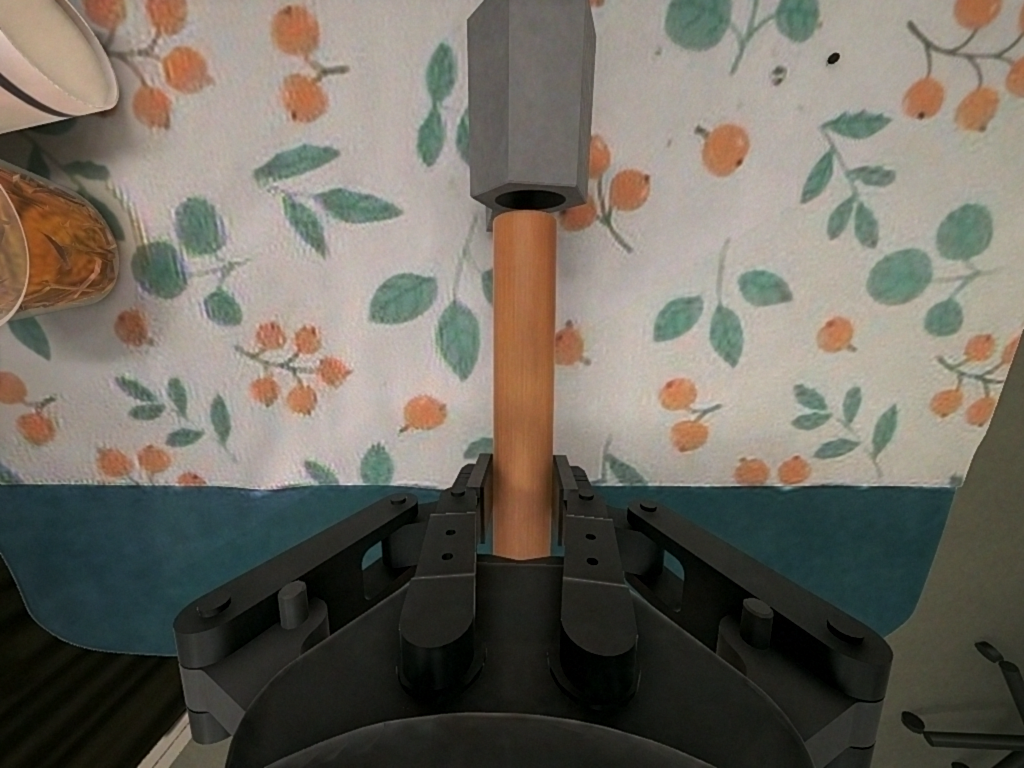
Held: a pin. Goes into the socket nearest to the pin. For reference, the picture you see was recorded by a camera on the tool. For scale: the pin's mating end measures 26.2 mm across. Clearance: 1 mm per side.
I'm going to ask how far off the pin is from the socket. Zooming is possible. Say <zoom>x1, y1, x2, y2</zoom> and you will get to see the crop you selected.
<zoom>350, 150, 640, 440</zoom>
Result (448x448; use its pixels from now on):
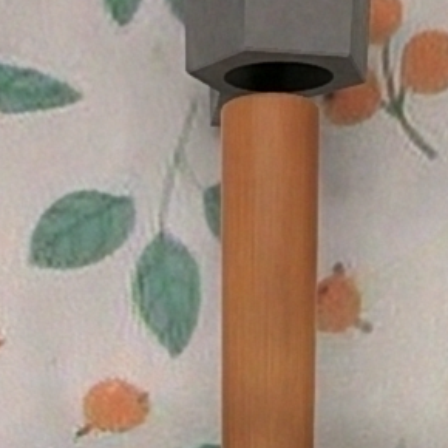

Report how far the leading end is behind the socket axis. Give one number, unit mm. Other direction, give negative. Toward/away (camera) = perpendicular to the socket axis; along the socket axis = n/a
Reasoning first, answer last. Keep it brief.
Leading end at (270, 108), socket at (278, 78)
Gap along the axis ≈ 6.7 mm
Pushed straight in, it lands at (271, 79)
Its miss has a component of 1.1 px away from the viewer
Scale that way ≈ 1.11 px/mm
Offset = 1.1 / 1.11 = 1.0 mm
Final answer: 1.0

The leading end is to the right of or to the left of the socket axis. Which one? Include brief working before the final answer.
Leading end at (270, 108), socket at (278, 78)
Gap along the axis ≈ 6.7 mm
Pushed straight in, it lands at (271, 79)
Its miss has a component of 7.4 px to the left
Scale that way ≈ 3.99 px/mm
Offset = 7.4 / 3.99 = 1.9 mm
Final answer: left

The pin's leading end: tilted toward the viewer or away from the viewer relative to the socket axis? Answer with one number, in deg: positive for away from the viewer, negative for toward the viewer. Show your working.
If it were straight, the pin would be seen about 78° from end-on
It's seen about 74° from end-on
Its rear end leans 78 - 74 = 4° toward the viewer, so its leading end points away from the viewer
Final answer: 4
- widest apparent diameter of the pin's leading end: 99 px
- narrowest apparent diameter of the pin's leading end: 32 px
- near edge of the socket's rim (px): (279, 61)
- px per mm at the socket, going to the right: 4.0
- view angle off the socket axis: 76 deg
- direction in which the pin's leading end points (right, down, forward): [0.01, -0.99, -0.16]
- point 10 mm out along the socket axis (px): (277, 121)
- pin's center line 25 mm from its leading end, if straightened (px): (268, 210)
